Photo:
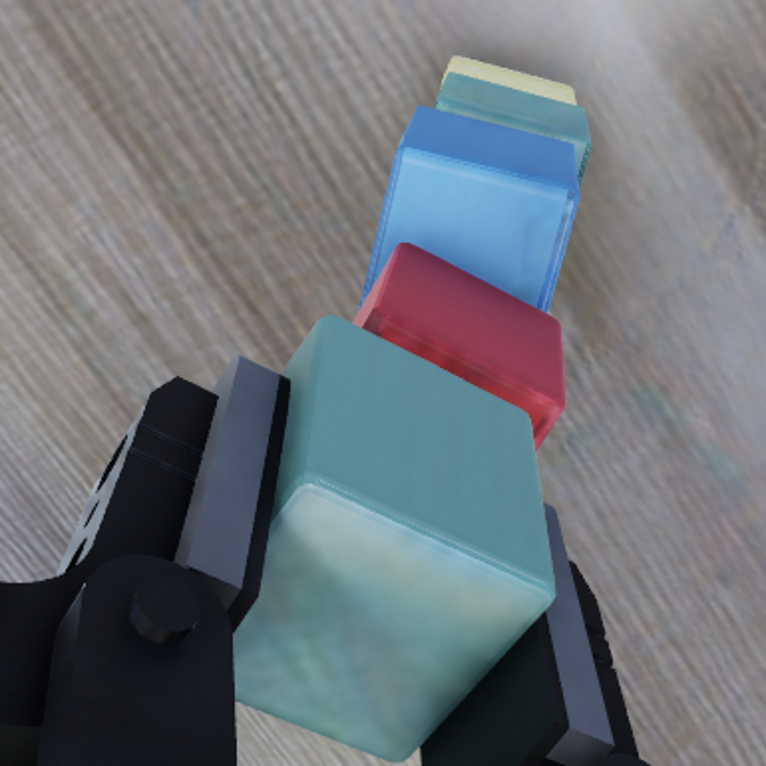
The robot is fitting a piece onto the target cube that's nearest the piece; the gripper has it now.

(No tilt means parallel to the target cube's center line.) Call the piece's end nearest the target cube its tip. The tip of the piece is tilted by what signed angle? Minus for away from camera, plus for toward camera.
+9°

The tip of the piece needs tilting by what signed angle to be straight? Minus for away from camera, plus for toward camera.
-9°

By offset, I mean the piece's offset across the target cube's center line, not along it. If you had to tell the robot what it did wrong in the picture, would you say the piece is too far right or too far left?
I'd say it's too far left.

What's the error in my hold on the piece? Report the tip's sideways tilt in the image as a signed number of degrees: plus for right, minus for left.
-7°

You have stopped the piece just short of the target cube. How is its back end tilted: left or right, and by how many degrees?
Right, 7°

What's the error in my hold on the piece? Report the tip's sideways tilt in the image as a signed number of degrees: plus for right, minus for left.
-7°

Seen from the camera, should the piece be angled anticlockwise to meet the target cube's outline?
Yes

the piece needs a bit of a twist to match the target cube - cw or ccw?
ccw

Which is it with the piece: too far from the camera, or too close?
Too close to the camera, 5 mm.

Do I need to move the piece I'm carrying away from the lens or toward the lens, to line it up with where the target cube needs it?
I need to move it away from the lens.
